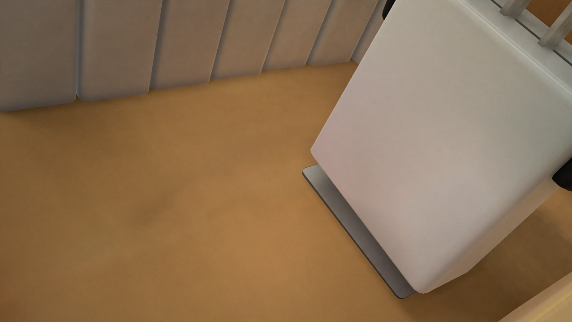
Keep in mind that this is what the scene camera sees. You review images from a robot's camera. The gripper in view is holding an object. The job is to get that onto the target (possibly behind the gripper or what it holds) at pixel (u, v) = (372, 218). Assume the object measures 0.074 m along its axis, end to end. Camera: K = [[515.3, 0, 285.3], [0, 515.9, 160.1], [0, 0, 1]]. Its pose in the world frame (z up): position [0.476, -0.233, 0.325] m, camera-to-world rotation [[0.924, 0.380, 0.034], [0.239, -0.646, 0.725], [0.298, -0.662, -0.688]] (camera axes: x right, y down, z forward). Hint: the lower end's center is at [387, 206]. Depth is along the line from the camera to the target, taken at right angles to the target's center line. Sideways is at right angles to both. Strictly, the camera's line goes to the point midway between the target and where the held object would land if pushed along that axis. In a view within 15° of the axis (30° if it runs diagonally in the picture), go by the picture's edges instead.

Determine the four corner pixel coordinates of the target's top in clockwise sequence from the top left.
[299, 168], [351, 152], [450, 271], [399, 301]
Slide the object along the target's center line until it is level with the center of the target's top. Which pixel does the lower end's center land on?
[372, 228]
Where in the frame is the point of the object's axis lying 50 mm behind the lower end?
[493, 72]
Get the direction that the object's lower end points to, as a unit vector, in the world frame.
[-0.06, -0.07, -1.00]
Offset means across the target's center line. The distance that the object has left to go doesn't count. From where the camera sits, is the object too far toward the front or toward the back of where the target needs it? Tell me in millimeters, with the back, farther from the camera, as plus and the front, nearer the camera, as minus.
-3.6 mm
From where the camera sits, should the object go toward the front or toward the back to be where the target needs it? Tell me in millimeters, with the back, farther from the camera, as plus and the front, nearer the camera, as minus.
+3.6 mm
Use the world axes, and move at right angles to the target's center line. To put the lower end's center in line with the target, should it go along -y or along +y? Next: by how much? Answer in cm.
+y, 0.39 cm
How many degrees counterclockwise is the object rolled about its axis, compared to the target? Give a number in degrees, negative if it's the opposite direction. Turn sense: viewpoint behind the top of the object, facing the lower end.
-1
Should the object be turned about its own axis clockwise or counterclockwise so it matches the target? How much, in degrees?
counterclockwise, 1°
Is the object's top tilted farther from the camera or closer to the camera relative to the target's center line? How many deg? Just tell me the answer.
farther, 5°
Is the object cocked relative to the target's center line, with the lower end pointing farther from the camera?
no
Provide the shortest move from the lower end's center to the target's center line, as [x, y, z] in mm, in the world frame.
[-0.3, 3.9, 0.0]
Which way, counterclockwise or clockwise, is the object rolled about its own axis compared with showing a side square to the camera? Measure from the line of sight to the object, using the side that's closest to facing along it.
clockwise
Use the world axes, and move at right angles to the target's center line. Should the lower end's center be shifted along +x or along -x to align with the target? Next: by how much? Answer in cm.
-x, 0.03 cm
